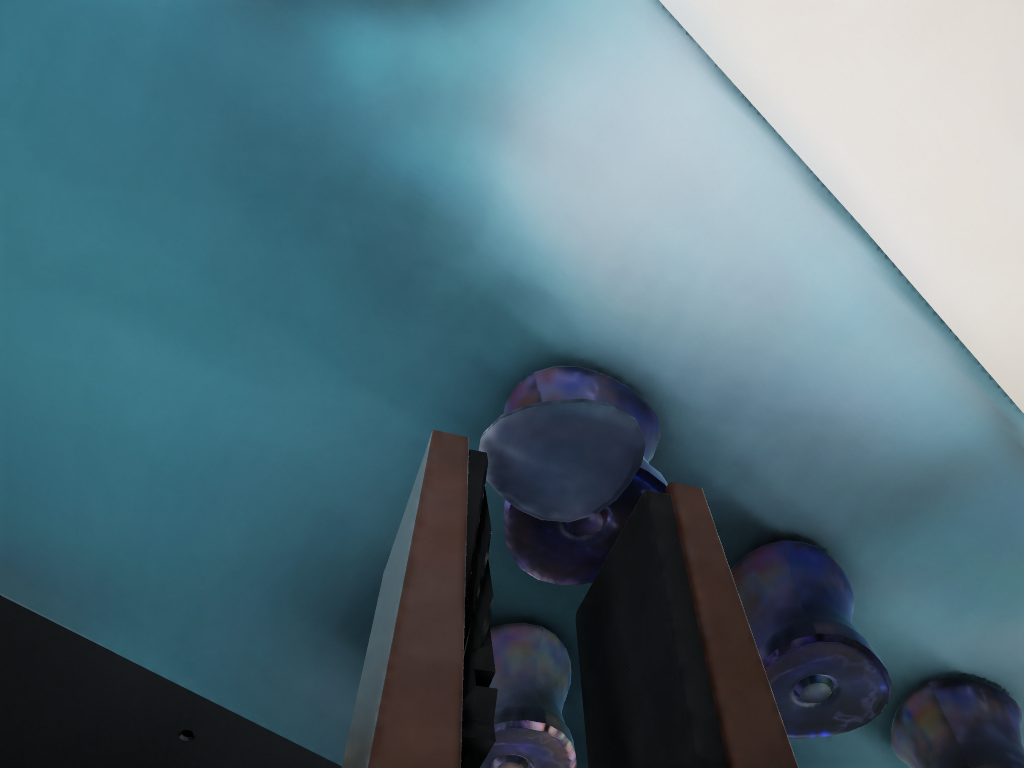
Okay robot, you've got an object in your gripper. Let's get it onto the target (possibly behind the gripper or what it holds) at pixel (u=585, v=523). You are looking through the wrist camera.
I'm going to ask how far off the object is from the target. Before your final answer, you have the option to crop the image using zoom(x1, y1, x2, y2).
zoom(280, 200, 800, 720)
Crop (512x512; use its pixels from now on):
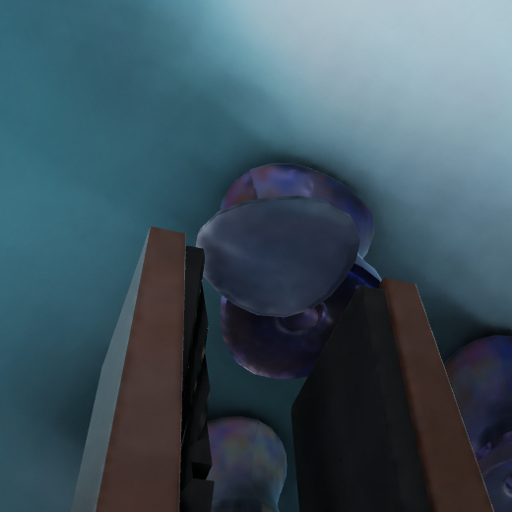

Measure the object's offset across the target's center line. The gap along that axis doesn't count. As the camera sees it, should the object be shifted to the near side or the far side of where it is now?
the far side

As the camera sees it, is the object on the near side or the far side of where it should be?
the near side

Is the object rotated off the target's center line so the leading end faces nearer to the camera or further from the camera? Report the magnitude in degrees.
6.8° nearer

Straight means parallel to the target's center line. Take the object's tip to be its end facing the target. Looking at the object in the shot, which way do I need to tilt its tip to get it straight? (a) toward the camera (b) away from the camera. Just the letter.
b

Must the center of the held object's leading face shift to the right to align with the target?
yes

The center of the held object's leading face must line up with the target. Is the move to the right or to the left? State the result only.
right

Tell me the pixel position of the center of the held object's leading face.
[277, 252]

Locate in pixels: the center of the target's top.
[300, 318]

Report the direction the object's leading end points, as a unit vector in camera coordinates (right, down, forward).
[-0.03, -0.63, 0.78]

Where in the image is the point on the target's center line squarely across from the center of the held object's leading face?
[301, 328]

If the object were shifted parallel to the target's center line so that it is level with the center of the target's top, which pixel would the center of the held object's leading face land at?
[276, 243]
